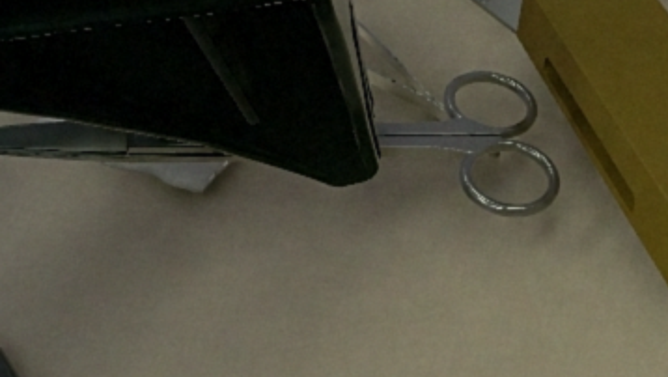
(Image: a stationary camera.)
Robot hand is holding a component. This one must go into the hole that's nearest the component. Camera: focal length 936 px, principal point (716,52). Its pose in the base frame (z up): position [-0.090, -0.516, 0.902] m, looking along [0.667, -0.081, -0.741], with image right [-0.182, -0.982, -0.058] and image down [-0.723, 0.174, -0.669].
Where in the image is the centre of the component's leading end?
(547,139)

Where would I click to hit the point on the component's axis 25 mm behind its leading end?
(458,139)

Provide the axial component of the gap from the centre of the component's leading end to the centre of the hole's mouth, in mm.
5.7

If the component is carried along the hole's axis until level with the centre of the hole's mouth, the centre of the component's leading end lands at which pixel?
(565,135)

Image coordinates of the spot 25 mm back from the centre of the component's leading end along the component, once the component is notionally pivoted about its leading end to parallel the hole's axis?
(461,156)

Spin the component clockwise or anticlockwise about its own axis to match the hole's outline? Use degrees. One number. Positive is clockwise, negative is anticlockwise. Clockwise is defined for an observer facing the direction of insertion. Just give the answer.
0

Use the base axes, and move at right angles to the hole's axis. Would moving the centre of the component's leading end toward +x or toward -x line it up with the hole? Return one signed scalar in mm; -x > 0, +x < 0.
7.7

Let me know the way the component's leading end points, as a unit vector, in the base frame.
[0.12, -0.89, -0.43]

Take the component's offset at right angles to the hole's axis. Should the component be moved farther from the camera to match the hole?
No

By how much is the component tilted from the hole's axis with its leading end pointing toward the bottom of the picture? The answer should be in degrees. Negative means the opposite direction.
11

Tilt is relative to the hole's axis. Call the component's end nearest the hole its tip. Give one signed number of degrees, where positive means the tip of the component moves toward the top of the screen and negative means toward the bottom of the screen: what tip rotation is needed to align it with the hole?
11

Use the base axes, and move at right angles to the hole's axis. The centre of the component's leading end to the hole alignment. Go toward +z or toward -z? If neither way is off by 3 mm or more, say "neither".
+z

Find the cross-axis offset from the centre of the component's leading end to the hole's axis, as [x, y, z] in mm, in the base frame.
[-7.7, -7.1, 10.6]

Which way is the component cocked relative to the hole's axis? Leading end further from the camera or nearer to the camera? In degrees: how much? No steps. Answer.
3° nearer

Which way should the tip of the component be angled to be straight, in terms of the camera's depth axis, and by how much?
Away from the camera, 3°
